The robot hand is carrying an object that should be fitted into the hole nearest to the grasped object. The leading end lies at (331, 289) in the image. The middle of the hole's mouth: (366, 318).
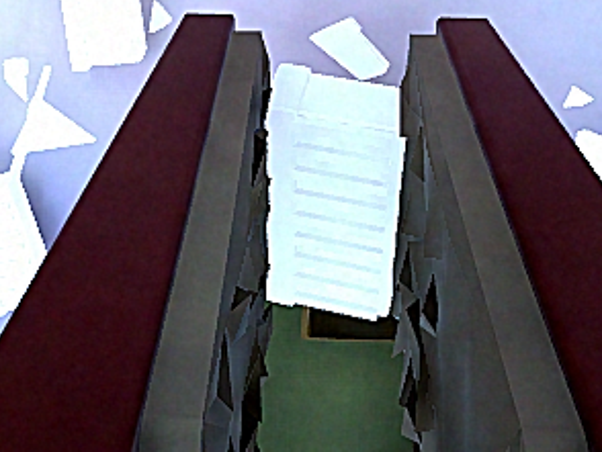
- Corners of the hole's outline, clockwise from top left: (308, 296), (423, 299), (428, 341), (306, 337)
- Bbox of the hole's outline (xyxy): [306, 296, 428, 341]
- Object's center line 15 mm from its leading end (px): (336, 153)
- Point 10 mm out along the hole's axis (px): (366, 217)
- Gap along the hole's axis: 8.6 mm
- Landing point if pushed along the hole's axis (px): (332, 381)
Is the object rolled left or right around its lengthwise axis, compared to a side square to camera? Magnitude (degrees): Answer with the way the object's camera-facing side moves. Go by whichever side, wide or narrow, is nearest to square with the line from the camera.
10° left
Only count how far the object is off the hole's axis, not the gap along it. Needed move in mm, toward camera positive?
-8.5 mm
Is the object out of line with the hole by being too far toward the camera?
Yes
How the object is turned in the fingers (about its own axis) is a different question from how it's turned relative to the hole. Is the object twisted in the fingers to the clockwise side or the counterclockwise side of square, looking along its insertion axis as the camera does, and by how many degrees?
the clockwise side, 12 degrees
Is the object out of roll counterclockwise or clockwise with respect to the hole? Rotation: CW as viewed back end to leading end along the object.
Clockwise
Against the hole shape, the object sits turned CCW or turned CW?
CW
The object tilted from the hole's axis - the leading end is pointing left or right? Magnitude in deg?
2° left
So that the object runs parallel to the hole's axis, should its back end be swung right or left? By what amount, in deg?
2° left
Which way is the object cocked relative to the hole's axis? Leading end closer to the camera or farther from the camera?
Farther
